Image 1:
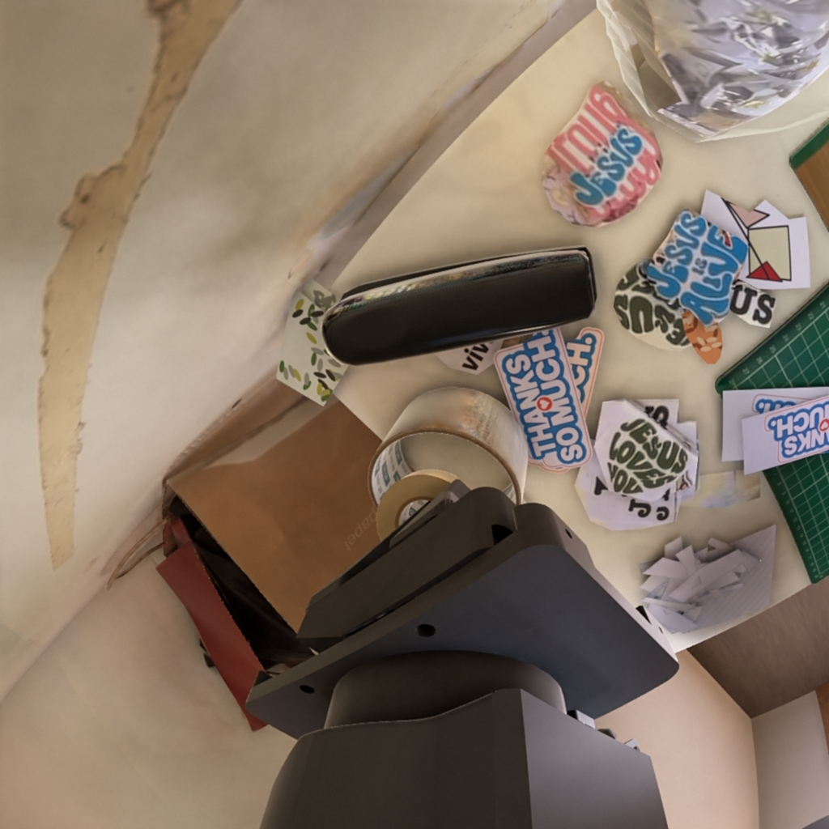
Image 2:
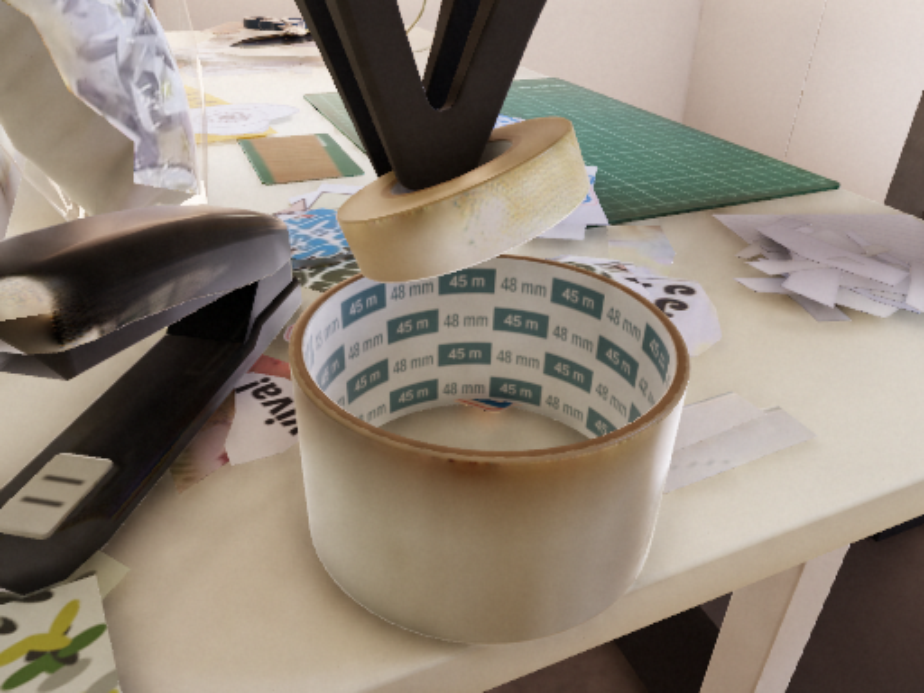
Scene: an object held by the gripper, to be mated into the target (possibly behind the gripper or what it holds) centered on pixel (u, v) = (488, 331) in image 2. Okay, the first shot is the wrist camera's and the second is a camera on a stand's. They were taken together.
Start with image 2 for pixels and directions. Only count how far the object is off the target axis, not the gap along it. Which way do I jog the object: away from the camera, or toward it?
toward
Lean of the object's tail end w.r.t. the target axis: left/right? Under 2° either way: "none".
Left
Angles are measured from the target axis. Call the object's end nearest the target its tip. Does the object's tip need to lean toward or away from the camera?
It needs to lean away from the camera.
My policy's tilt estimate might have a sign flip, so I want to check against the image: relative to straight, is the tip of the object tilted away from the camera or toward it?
The tip is tilted toward the camera.
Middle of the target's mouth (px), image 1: (441, 497)
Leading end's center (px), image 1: (433, 518)
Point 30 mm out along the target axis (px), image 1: (425, 537)
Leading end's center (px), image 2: (473, 225)
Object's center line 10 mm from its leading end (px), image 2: (454, 177)
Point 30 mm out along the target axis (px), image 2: (496, 191)
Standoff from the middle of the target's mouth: 21.9 mm
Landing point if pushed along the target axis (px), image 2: (469, 323)
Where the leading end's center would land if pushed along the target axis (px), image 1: (444, 490)
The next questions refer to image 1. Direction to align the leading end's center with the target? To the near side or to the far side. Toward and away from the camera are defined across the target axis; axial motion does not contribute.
Far side
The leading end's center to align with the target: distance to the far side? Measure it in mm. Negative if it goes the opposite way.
+5.3
